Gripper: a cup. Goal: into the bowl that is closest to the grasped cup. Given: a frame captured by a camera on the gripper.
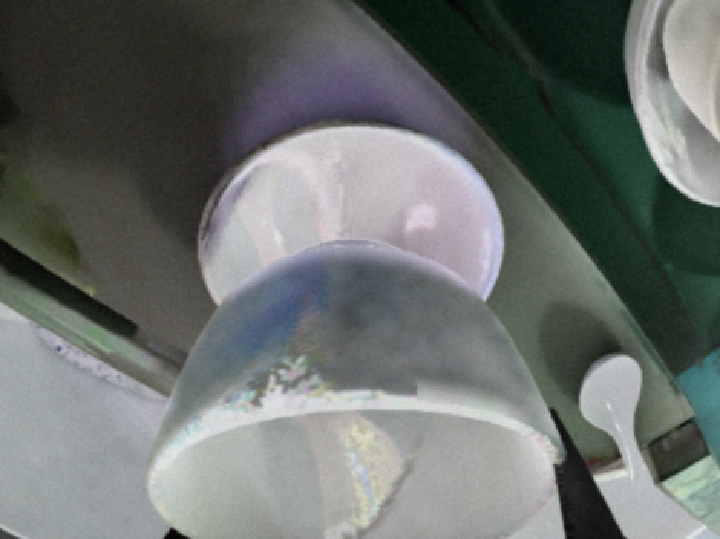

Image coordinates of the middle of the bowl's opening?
[352, 267]

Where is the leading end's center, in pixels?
[349, 311]

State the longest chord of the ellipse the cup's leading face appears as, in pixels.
183

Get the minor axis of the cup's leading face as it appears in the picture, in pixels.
131

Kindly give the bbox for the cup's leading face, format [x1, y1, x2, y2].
[258, 236, 440, 368]

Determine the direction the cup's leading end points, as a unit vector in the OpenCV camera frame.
[-0.02, -0.67, 0.74]

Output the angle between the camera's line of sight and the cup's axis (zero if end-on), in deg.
44

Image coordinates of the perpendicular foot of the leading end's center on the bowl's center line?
[355, 339]

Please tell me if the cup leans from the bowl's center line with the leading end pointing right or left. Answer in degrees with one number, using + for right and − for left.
0

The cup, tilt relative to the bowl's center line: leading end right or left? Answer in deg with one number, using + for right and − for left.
0

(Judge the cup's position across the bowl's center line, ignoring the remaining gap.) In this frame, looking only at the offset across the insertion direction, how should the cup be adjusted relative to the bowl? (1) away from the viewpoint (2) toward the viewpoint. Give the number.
1

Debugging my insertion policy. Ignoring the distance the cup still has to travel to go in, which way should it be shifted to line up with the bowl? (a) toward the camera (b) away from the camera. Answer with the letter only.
b

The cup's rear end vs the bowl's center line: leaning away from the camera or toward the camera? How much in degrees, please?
1° away
